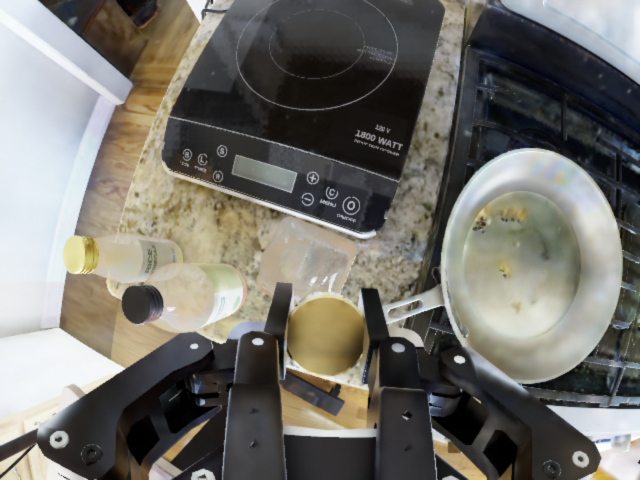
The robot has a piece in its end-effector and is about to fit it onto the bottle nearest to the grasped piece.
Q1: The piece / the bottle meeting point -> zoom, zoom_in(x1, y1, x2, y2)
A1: zoom_in(150, 200, 430, 480)
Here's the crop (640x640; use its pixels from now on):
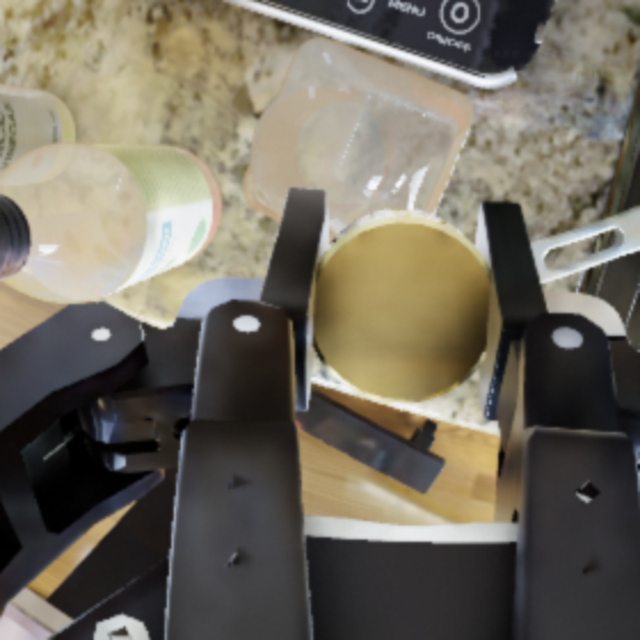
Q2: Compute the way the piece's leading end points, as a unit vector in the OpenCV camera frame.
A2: [-0.01, 0.08, 1.00]
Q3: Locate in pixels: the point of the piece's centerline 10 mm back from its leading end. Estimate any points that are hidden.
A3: (402, 305)
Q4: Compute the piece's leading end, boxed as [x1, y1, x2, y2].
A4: [314, 208, 485, 375]
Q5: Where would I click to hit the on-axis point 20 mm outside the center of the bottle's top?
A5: (294, 154)
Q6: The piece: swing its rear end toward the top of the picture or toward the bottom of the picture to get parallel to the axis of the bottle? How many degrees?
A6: 0 degrees
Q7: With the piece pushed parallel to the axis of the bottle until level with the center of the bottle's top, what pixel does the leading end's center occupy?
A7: (401, 291)
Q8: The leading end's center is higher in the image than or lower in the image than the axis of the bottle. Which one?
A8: lower
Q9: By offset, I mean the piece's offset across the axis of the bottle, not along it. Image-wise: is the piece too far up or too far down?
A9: Too far down
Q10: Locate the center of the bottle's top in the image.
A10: (315, 153)
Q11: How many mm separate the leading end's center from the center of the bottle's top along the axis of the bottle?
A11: Unclear from nearly end-on: roughly 0 to 13 mm. A side view would help.
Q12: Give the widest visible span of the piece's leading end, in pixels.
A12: 172
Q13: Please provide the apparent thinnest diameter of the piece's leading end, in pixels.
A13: 166
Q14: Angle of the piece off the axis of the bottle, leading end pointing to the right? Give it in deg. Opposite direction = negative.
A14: -5
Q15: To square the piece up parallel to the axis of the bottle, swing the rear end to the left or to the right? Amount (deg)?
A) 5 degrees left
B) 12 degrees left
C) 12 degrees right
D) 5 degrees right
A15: A
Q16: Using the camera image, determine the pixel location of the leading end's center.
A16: (400, 293)
